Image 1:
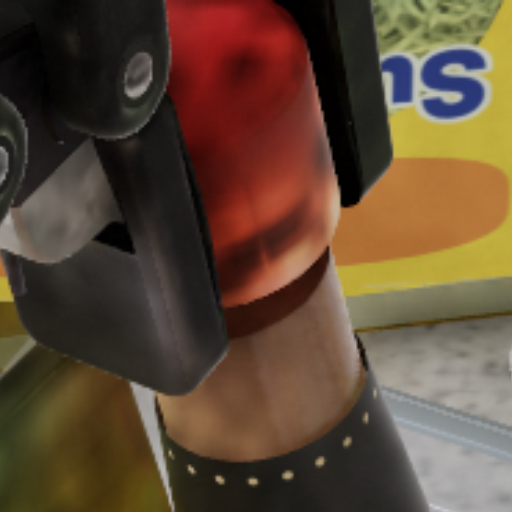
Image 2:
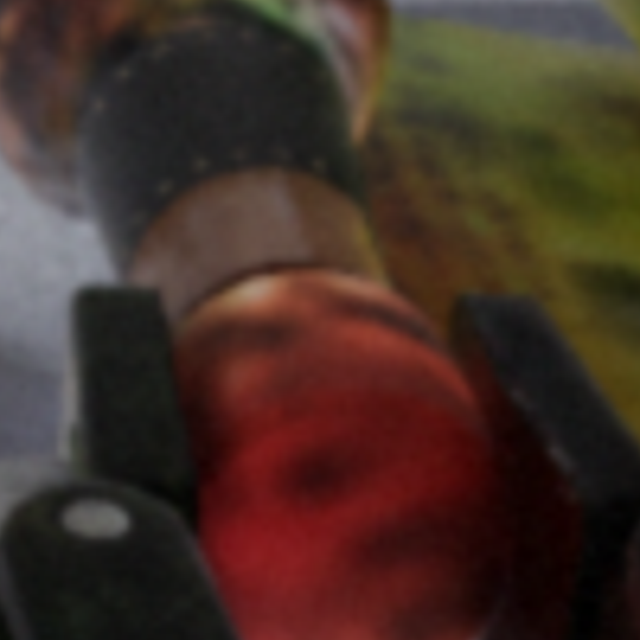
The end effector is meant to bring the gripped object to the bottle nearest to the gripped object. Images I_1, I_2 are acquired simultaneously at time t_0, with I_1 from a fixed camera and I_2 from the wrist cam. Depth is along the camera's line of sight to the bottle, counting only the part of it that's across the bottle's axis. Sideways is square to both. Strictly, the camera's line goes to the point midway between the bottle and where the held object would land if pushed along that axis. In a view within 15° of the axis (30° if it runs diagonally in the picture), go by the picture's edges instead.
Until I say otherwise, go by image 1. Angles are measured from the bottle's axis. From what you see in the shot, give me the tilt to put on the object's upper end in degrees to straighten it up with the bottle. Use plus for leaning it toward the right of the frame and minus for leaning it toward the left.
-3.3°
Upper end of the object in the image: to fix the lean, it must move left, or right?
left
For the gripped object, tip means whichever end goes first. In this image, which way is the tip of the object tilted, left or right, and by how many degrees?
Left, 3.3 degrees
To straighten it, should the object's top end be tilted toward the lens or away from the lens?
Away from the lens, 2.3 degrees.
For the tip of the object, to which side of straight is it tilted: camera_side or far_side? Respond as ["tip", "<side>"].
["tip", "far_side"]
